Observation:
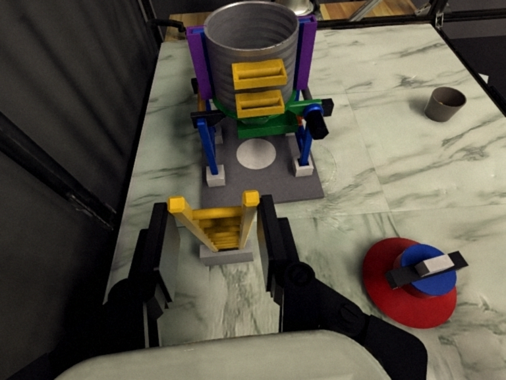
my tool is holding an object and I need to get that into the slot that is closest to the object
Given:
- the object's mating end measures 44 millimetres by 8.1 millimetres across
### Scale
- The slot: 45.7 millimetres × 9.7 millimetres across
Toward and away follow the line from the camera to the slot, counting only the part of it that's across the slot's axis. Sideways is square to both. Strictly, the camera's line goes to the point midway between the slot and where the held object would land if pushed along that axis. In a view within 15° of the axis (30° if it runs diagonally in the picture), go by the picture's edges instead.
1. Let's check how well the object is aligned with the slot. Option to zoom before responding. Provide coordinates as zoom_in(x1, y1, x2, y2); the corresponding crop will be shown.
zoom_in(160, 150, 280, 270)
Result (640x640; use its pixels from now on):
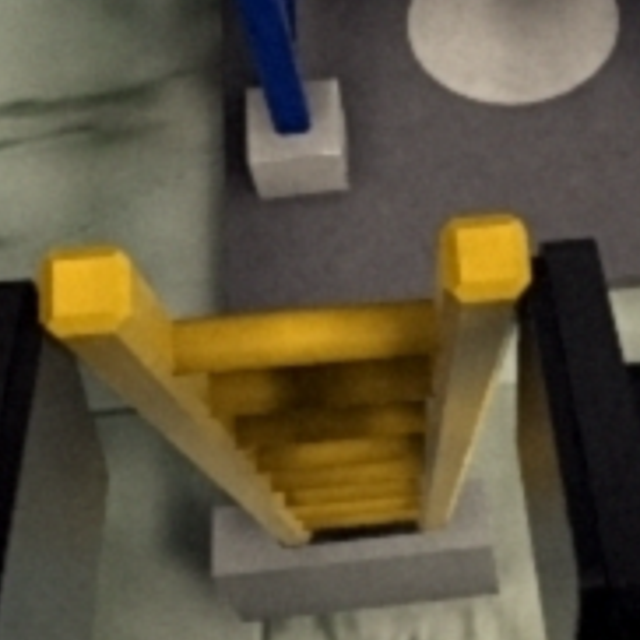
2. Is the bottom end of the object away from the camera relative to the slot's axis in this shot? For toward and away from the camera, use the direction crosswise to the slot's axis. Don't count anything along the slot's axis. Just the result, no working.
No
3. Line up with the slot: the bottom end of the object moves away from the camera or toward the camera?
Away
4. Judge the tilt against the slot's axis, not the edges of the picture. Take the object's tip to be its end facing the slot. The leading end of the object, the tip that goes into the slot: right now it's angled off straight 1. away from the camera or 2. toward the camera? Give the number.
1
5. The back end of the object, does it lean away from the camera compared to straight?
No
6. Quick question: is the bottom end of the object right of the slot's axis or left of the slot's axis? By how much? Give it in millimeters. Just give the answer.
Right, 0.3 mm
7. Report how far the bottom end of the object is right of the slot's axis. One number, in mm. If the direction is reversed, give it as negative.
+0.3
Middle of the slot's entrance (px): [362, 521]
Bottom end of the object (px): [363, 523]
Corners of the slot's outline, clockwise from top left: [276, 514], [445, 495], [448, 529], [277, 549]
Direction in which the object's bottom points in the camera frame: [-0.06, 0.30, 0.95]
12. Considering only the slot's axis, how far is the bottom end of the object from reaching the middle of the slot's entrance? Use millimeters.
Hard to tell at this size: roughly 0 to 34 mm. A closer look would help.
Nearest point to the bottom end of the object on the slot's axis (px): [360, 516]
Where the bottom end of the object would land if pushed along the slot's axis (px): [365, 529]
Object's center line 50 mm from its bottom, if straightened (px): [338, 450]
